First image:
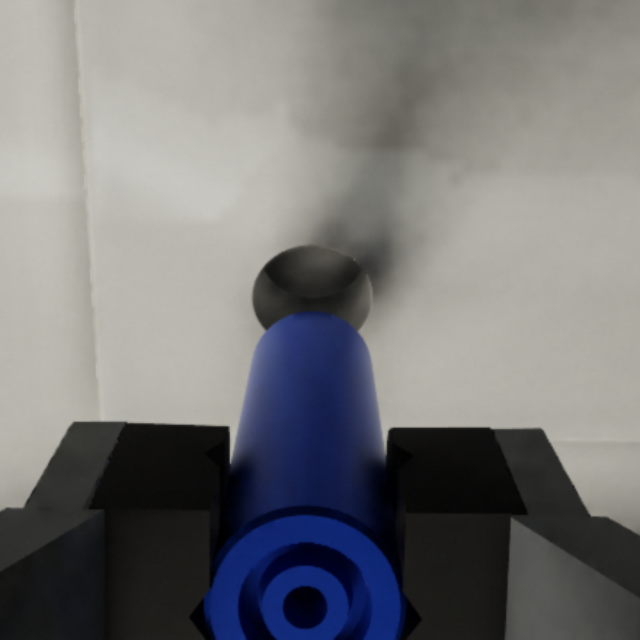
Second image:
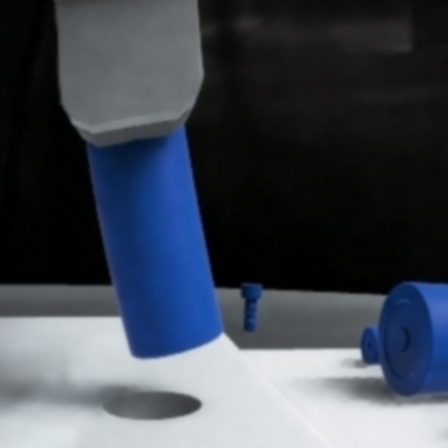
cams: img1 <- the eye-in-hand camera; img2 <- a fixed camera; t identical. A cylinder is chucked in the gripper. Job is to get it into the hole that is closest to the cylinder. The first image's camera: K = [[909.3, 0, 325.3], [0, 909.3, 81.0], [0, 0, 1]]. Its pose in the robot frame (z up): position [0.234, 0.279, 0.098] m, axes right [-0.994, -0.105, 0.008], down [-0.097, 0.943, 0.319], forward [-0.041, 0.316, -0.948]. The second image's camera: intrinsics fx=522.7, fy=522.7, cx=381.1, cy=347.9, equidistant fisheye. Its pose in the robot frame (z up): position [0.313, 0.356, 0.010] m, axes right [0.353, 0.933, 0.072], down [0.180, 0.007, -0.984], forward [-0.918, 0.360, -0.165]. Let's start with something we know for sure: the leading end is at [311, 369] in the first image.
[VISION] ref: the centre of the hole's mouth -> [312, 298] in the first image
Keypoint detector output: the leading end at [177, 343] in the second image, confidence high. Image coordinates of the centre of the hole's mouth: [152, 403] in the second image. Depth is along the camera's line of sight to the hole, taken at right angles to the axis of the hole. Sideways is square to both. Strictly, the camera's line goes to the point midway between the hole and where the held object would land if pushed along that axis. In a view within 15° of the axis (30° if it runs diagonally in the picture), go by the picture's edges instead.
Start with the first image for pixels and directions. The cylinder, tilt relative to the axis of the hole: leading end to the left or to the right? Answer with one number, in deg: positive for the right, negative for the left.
0
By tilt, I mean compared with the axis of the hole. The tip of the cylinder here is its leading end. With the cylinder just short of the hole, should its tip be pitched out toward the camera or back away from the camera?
Out toward the camera
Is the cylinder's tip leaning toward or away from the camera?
It's leaning away from the camera.
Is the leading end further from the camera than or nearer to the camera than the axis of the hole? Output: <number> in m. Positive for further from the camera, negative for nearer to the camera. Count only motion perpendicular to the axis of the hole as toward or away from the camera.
0.005
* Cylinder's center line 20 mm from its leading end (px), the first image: [309, 438]
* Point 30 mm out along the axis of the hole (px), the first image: [310, 446]
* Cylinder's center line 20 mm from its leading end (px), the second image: [150, 224]
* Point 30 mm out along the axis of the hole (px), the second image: [154, 220]
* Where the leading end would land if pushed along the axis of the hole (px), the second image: [178, 403]
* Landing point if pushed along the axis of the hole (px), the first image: [312, 326]
